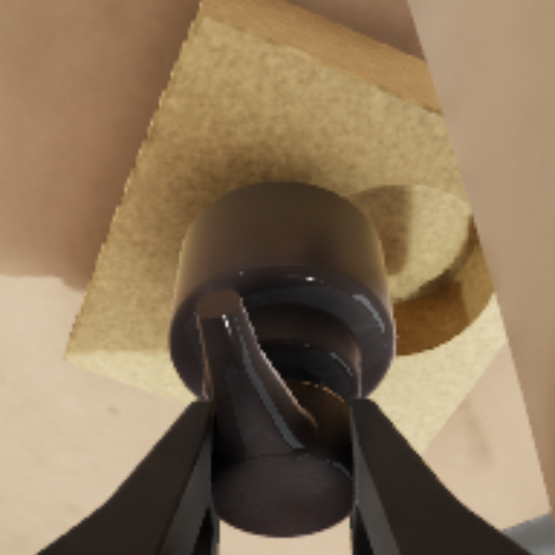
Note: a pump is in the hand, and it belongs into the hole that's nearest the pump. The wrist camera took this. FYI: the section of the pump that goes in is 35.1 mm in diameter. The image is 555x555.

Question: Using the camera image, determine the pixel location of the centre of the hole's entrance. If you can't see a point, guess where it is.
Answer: [395, 276]
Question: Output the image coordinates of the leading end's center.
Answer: [281, 266]
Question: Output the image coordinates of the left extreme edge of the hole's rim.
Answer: [290, 285]
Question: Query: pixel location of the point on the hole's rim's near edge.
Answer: [391, 184]
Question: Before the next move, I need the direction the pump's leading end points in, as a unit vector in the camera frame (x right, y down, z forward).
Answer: [-0.02, -0.49, 0.87]
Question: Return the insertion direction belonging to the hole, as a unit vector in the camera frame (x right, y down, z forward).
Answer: [0.00, -0.42, 0.91]
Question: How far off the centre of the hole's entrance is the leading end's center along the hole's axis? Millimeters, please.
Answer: 6.4 mm
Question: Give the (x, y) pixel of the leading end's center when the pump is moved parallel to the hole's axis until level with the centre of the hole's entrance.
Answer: [282, 246]
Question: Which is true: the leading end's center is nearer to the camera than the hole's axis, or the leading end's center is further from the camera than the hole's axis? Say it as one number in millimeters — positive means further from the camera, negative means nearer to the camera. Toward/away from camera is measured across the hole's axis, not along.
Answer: -8.7
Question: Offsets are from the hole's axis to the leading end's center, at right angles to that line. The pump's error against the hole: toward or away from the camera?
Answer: Toward
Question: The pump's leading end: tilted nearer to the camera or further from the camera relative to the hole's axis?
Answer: nearer
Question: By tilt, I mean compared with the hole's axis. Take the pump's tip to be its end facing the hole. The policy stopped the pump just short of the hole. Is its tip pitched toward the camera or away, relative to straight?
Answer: Its tip is pitched toward the camera.
